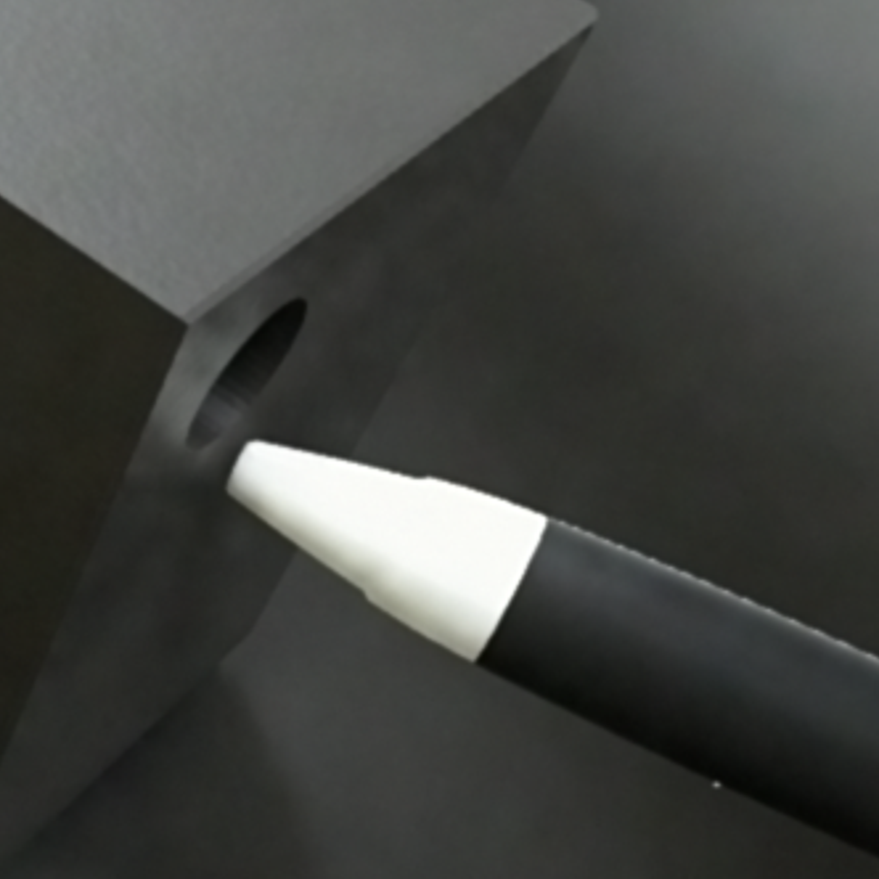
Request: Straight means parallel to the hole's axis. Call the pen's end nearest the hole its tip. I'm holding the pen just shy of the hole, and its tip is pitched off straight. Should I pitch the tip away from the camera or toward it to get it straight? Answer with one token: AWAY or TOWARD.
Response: AWAY
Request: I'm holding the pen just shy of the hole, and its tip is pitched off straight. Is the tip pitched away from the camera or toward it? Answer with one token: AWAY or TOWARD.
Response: TOWARD
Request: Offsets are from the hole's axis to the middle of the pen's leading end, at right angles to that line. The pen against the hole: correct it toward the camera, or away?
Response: toward the camera
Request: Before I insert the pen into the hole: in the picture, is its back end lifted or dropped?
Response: Lifted
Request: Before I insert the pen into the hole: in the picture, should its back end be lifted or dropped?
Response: Dropped
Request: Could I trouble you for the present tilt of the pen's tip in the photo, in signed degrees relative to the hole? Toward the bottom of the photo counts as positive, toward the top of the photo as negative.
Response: +11°
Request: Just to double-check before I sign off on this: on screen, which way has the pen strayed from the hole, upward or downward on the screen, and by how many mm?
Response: Downward, 5.1 mm
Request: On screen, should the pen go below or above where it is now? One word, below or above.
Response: above
